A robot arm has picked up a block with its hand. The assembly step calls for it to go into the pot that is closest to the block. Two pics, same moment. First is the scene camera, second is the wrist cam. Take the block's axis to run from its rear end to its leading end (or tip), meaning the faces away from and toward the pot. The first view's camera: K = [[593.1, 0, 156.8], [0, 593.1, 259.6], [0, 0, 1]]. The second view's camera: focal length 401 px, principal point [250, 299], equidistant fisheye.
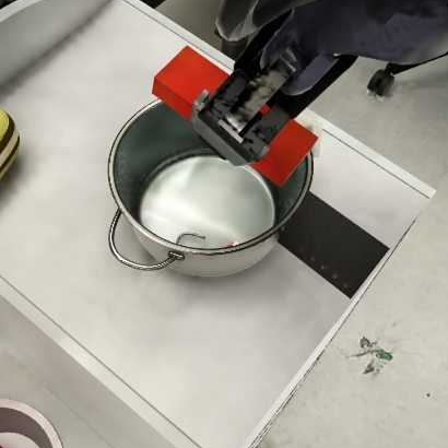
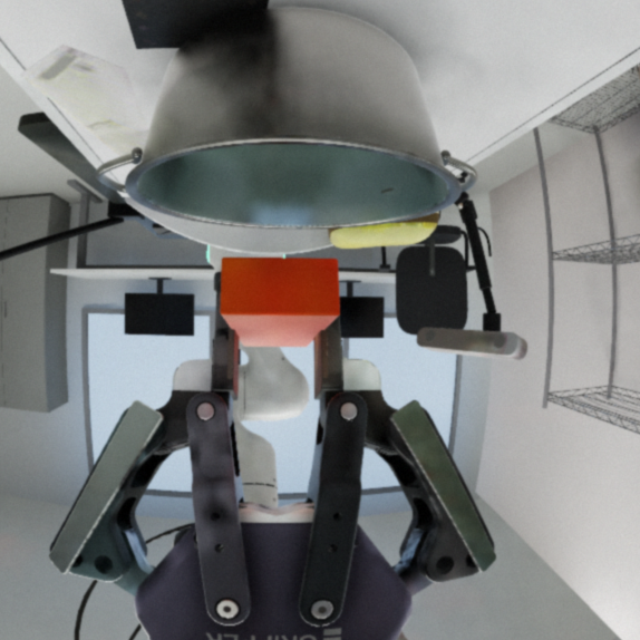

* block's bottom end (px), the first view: [230, 122]
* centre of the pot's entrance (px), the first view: [210, 163]
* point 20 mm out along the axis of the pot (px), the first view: [212, 142]
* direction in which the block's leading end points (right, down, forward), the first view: [-0.12, 0.35, 0.93]
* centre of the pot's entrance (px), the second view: [292, 199]
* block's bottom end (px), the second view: [276, 294]
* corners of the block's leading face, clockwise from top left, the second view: [221, 256], [338, 257], [306, 315], [243, 314]
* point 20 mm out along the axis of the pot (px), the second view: [292, 251]
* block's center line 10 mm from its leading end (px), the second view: [276, 322]
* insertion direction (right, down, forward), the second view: [0.02, -1.00, 0.01]
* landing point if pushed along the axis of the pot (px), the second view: [277, 194]
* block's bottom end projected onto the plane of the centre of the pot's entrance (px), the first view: [225, 163]
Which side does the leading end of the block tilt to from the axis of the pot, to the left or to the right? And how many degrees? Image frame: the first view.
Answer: left, 9°
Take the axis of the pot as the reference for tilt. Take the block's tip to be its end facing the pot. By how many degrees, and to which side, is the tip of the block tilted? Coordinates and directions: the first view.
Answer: 9° to the left
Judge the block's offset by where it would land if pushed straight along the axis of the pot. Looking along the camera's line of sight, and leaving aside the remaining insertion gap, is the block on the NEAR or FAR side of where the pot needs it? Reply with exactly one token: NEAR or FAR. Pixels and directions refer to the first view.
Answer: FAR
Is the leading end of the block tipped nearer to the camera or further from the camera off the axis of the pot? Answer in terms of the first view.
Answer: further
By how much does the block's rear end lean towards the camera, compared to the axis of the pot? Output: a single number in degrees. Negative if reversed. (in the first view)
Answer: 6
